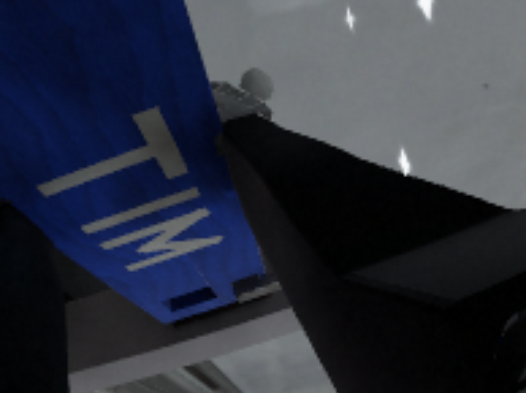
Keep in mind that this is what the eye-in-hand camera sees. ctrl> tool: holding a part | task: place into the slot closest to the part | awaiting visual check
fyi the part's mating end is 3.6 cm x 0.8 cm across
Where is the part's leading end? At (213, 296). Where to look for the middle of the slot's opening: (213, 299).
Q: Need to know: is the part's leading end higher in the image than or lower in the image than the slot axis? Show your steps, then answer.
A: Leading end at (213, 296), slot at (213, 299)
Gap along the axis ≈ 19.3 mm
Pushed straight in, it lands at (224, 312)
Its miss has a component of 13.0 px down in the image
Scale that way ≈ 2.65 px/mm
Offset = 13.0 / 2.65 = 4.9 mm
Answer: lower
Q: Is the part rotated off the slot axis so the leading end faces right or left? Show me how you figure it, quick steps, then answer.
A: Leading end at (213, 296)
50 mm back along its center line: (175, 246)
If it were straight, that would be at (169, 232)
The difference has a component of 6.3 px right
At about 4.15 px/mm, that's 6.3 / 4.15 = 1.5 mm
Its rear end leans asin(1.5 / 50) = 2° that way, so its leading end points left
Answer: left
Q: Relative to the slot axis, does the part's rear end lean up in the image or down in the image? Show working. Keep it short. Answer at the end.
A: Leading end at (213, 296)
50 mm back along its center line: (175, 246)
If it were straight, that would be at (169, 232)
The difference has a component of 14.7 px down in the image
At about 3.93 px/mm, that's 14.7 / 3.93 = 3.7 mm
Its rear end leans asin(3.7 / 50) = 4° that way, so its leading end points up in the image
Answer: down
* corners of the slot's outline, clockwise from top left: (159, 301), (261, 268), (270, 297), (166, 330)
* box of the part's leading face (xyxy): [158, 267, 270, 324]
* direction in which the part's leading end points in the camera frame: [0.18, 0.41, 0.90]
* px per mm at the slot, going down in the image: 2.6
